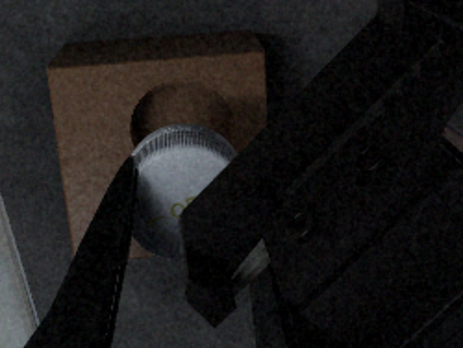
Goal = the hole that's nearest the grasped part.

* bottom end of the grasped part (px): [184, 178]
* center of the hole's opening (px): [182, 129]
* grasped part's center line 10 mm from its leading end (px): [185, 195]
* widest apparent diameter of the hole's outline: 104 px
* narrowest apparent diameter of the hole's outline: 96 px
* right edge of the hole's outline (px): [234, 125]
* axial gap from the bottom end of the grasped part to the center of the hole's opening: 31.1 mm
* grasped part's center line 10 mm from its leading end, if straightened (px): [185, 198]
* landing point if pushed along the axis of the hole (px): [181, 129]
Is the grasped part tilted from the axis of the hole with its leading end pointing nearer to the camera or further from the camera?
further
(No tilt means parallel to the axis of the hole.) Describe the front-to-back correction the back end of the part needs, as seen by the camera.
Leaning away from the camera
